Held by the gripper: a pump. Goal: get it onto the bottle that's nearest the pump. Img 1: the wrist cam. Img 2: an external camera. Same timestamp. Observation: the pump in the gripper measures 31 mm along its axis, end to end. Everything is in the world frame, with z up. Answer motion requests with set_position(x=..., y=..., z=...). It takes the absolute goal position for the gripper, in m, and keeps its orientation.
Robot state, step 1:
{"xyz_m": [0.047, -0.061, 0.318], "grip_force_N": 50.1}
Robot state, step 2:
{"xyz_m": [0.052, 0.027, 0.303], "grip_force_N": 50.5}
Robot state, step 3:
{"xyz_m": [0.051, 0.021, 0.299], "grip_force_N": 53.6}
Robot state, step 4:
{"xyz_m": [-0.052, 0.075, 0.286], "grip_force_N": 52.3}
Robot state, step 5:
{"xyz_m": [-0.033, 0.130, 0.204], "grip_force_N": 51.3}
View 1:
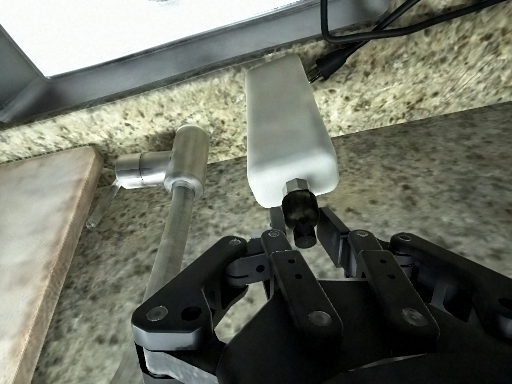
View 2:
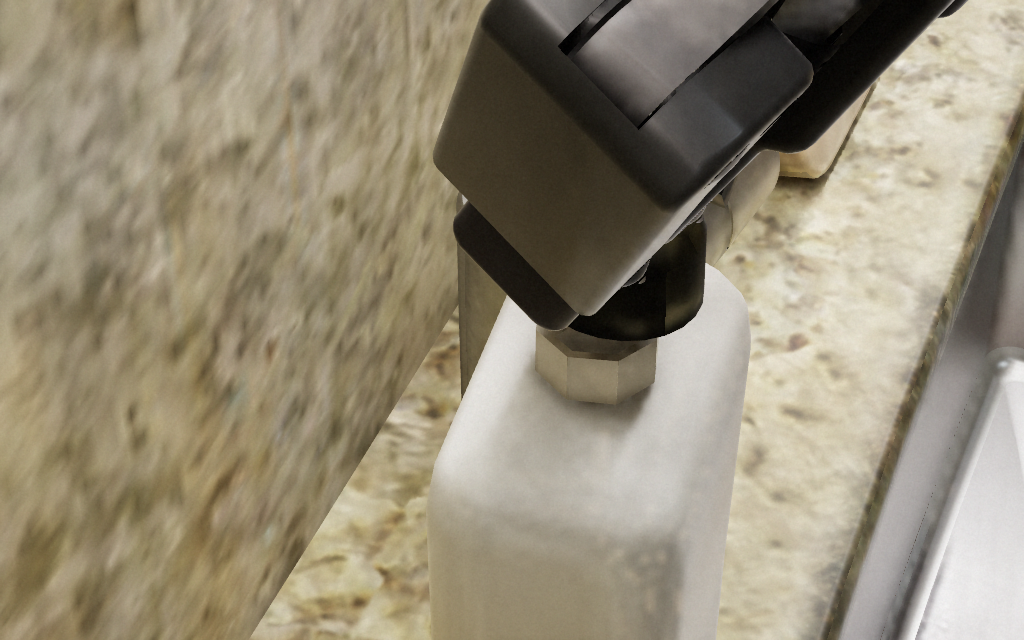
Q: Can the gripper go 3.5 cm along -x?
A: set_position(x=-0.068, y=0.130, z=0.204)
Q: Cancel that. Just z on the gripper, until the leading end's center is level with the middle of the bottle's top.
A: set_position(x=-0.033, y=0.130, z=0.197)
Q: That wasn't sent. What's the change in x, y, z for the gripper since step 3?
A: [-0.084, 0.109, -0.095]
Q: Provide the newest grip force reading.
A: 51.3 N
